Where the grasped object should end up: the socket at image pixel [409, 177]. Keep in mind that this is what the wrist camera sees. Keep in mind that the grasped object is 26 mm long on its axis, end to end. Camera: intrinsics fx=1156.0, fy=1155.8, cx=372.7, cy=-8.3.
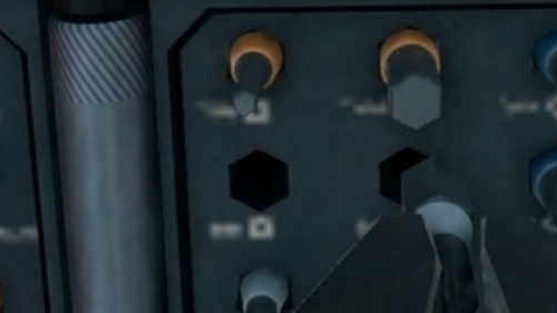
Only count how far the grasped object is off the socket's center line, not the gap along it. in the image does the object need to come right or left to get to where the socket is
left
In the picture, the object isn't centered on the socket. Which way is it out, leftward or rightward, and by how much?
Rightward, 2 mm
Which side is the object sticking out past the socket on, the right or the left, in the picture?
right
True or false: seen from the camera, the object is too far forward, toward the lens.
True
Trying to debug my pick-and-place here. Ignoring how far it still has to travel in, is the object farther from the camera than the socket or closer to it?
Closer
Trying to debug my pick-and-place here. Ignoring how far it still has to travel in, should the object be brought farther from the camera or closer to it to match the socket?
Farther
